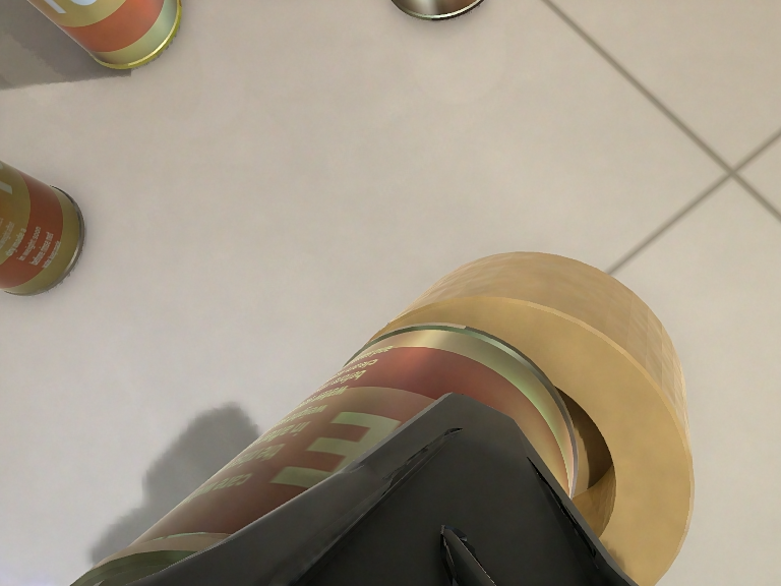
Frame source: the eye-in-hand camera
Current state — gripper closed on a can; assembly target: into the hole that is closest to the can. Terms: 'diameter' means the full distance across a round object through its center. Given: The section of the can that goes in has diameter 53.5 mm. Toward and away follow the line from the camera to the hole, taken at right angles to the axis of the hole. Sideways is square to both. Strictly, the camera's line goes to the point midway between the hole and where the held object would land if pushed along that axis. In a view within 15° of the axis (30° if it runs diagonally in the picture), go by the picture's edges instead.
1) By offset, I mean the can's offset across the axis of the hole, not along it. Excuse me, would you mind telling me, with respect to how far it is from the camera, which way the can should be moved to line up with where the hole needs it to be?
Farther from the camera
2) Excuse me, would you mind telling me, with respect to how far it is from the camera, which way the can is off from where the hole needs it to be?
Too near the camera
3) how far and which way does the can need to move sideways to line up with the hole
12.2 mm right
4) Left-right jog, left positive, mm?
-12.2 mm
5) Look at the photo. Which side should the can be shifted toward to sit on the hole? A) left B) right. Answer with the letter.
B
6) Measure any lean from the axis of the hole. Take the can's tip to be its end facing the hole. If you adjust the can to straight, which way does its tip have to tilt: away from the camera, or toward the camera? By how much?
Toward the camera, 4 degrees
